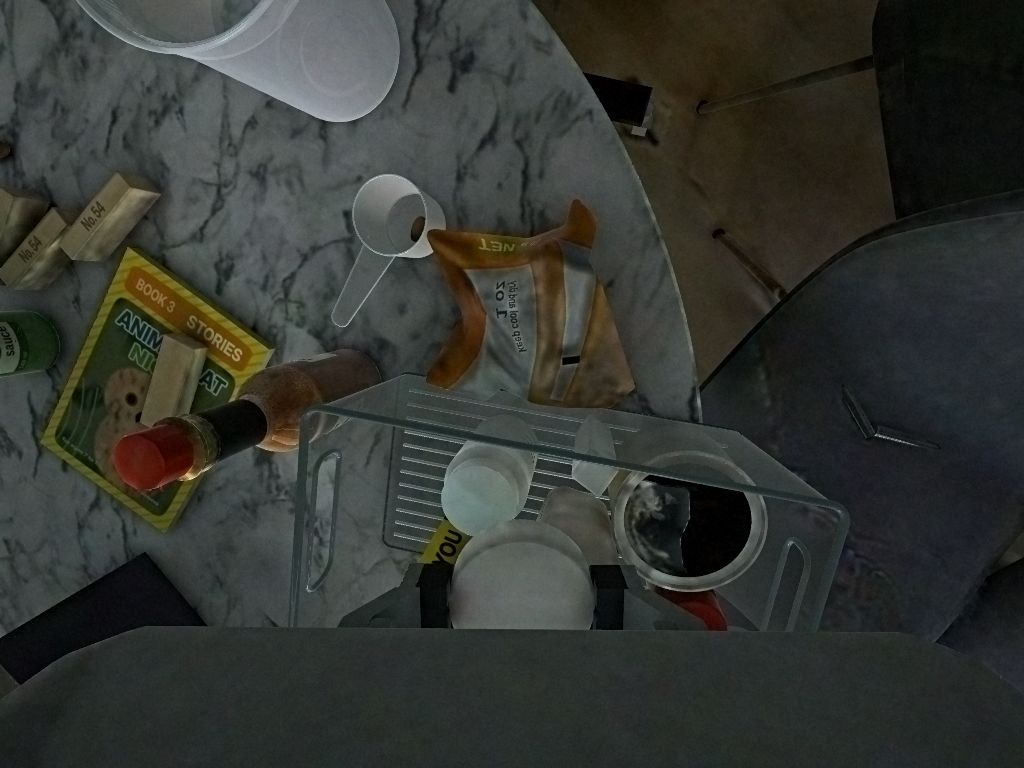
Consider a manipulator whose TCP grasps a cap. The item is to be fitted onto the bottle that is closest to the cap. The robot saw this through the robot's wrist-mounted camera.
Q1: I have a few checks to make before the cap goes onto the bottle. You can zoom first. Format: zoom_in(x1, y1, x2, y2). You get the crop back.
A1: zoom_in(370, 330, 720, 680)
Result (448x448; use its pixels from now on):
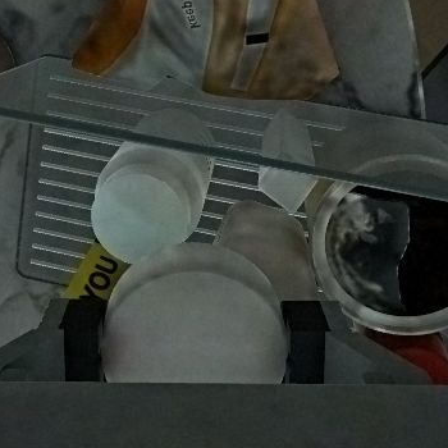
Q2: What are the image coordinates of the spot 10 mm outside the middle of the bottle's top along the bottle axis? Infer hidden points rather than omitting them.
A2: (133, 230)
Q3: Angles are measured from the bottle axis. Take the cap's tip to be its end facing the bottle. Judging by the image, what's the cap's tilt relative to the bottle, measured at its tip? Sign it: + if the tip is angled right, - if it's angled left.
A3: -7°
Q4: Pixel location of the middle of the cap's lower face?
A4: (193, 322)
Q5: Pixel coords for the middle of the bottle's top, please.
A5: (138, 220)
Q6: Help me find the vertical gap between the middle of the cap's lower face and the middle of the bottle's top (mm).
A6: 87 mm
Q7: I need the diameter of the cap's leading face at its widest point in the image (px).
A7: 175 px
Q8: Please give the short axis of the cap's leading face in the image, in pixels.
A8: 156 px
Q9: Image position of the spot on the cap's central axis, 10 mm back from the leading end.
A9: (194, 346)
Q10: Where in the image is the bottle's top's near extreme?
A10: (153, 176)
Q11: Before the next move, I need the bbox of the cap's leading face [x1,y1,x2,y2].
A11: [106, 242, 280, 398]
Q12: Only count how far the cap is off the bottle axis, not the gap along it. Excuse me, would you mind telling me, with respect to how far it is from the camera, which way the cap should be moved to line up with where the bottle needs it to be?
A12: Farther from the camera
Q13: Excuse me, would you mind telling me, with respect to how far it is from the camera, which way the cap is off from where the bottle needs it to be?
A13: Too near the camera
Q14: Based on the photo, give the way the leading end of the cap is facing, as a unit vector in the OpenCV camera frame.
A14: [0.01, -0.20, 0.98]
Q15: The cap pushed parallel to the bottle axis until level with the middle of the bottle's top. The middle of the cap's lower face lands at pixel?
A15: (220, 196)
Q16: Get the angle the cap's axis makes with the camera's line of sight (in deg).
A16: 34°
